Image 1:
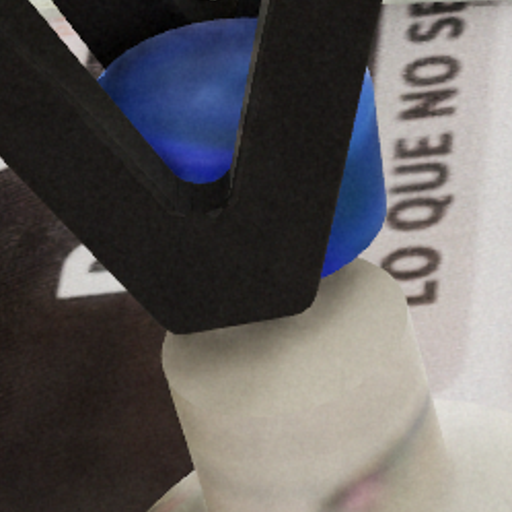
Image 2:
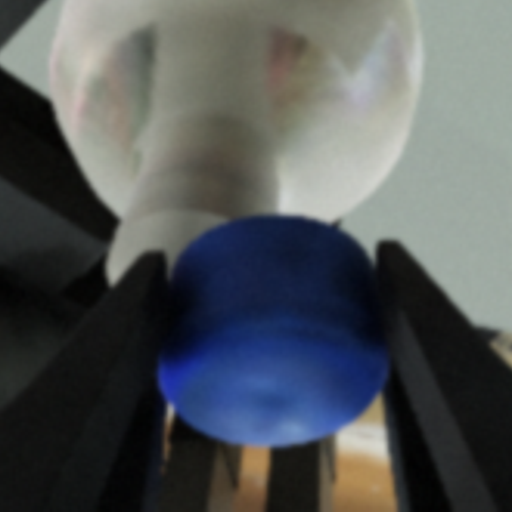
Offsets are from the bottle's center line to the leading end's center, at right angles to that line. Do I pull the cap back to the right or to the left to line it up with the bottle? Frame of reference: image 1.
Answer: right

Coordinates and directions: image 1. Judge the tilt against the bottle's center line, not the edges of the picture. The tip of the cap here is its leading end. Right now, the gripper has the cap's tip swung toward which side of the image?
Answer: Left

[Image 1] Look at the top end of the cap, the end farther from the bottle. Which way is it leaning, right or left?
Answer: Right

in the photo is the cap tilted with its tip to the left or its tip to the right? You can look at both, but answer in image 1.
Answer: left

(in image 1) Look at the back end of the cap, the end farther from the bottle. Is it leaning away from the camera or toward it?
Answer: Away

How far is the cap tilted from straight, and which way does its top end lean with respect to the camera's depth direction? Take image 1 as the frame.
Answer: 4.0 degrees, top end away from the camera

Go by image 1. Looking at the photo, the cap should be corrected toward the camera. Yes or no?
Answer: Yes

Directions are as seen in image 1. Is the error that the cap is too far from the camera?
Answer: Yes
